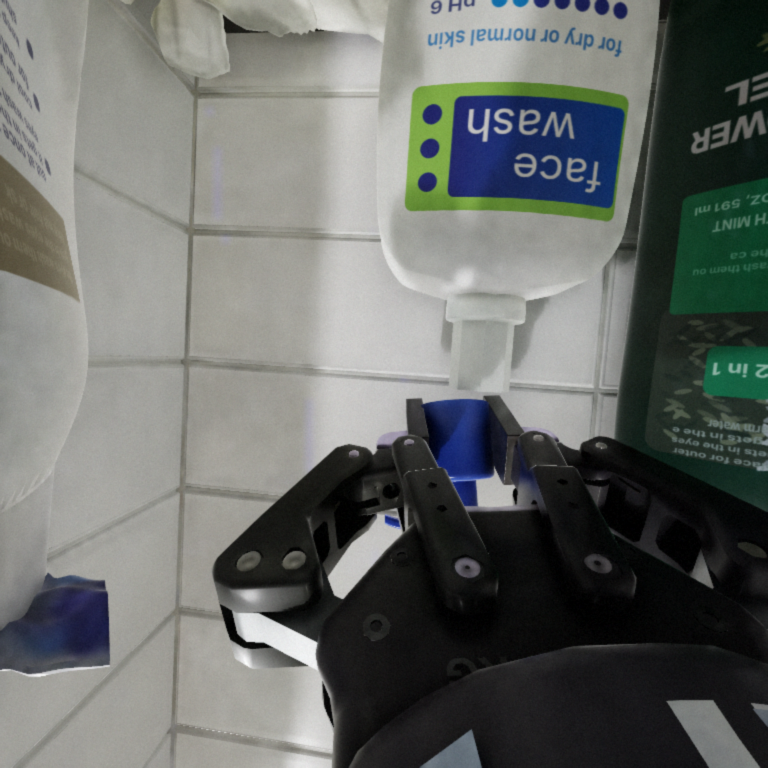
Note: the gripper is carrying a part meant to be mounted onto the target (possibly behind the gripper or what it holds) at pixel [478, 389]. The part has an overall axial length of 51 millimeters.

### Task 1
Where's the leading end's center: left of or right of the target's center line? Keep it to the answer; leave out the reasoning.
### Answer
Left

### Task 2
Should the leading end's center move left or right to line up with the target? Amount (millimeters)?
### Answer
Right, 10.0 mm

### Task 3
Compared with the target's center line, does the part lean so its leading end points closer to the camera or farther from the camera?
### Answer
Farther

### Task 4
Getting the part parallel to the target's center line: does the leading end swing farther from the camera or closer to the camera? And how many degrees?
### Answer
Closer, 14 deg

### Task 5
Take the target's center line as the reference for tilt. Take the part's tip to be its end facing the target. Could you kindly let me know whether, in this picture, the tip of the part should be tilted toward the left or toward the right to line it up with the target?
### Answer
The tip should be tilted toward the right.

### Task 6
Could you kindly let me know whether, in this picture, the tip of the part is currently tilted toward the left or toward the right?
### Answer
The tip is tilted toward the left.

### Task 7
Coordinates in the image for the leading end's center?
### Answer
[453, 404]

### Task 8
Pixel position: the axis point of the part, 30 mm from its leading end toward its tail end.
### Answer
[458, 475]

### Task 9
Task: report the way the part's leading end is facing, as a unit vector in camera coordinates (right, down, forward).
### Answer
[-0.03, -0.98, 0.21]

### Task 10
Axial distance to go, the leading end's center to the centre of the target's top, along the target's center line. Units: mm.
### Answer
7.3 mm

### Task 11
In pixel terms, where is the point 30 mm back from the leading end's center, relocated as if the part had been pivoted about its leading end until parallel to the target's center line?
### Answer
[448, 472]

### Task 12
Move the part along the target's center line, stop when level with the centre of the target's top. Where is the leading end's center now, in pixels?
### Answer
[454, 388]
